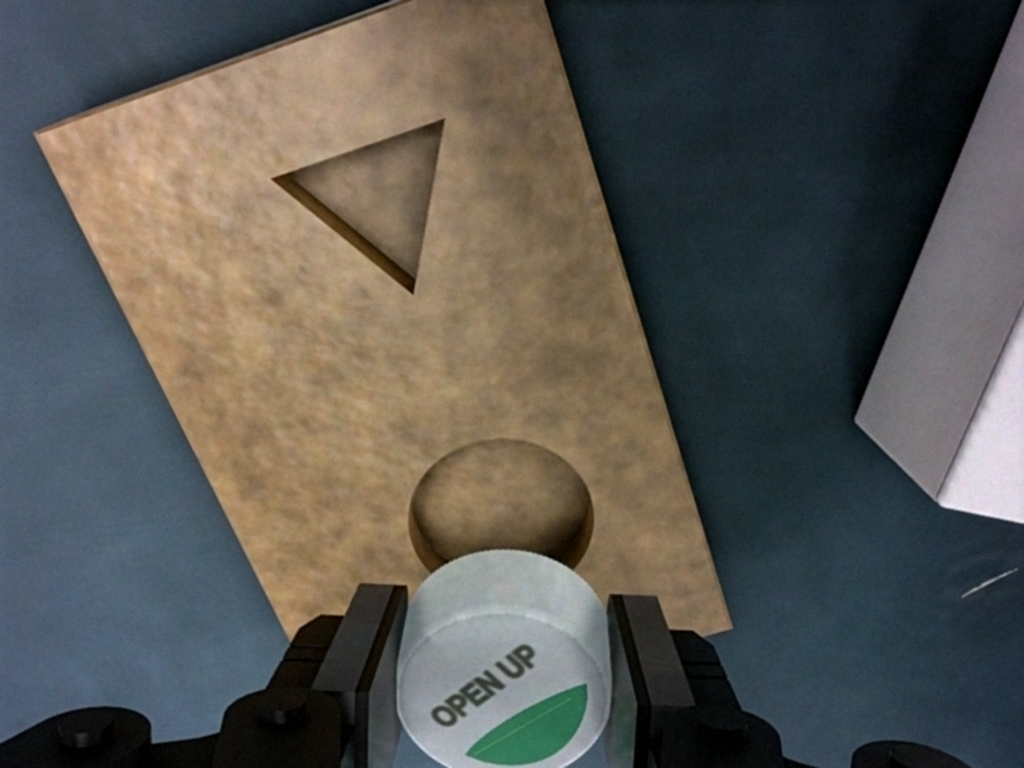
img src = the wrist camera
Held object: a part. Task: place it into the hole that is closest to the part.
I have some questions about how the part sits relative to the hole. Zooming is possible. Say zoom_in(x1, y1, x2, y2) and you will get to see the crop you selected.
zoom_in(170, 288, 650, 768)
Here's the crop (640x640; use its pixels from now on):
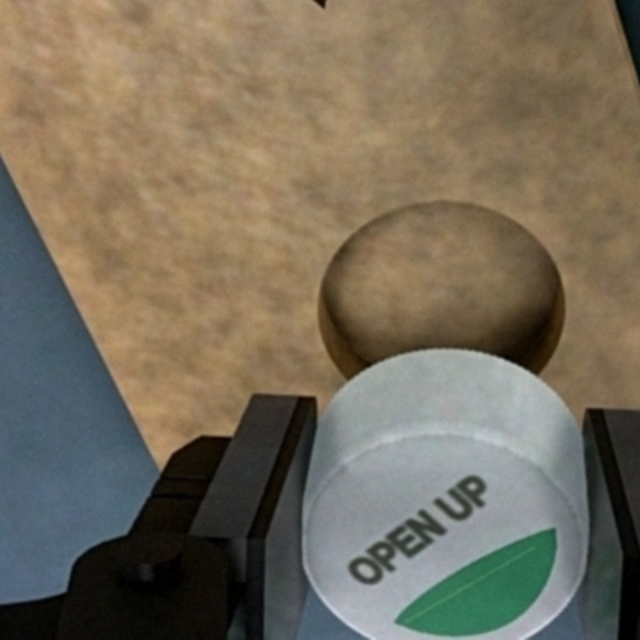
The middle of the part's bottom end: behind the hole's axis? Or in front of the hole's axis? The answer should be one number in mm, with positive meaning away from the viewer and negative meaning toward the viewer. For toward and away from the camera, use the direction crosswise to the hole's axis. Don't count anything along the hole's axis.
+1
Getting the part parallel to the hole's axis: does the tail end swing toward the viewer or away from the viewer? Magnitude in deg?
toward, 1°
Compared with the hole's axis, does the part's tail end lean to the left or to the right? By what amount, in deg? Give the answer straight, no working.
left, 4°
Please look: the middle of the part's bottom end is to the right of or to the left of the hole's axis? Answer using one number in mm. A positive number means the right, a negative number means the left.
0
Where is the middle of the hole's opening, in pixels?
[441, 312]
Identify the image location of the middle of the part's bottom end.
[448, 465]
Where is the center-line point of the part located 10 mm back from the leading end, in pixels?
[444, 524]
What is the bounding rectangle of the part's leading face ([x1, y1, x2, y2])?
[311, 348, 586, 573]
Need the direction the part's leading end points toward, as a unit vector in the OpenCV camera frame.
[0.04, -0.40, 0.92]
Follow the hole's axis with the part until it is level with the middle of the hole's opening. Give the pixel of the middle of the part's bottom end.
[443, 315]
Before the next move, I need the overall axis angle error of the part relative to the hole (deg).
4°
